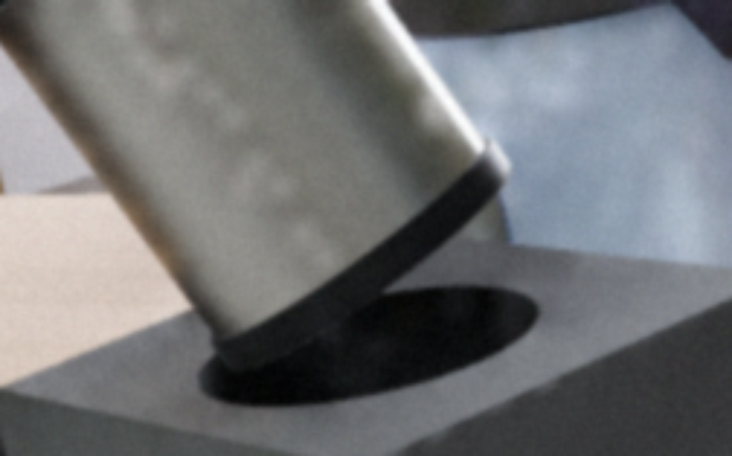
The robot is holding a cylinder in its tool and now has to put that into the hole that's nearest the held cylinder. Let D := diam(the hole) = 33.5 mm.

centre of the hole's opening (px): (366, 344)
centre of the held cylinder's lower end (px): (370, 270)
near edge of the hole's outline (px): (376, 394)
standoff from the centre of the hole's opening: 7.5 mm
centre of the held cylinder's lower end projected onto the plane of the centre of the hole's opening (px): (385, 344)
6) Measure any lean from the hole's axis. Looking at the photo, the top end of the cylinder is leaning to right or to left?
left
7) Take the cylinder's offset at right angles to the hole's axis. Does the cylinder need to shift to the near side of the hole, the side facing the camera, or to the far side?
far
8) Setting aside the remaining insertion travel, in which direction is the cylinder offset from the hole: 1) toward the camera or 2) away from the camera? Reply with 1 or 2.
1
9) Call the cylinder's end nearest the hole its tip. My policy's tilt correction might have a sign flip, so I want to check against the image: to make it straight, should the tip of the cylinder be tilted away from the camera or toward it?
The tip should be tilted away from the camera.
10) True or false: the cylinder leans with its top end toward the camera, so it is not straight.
False
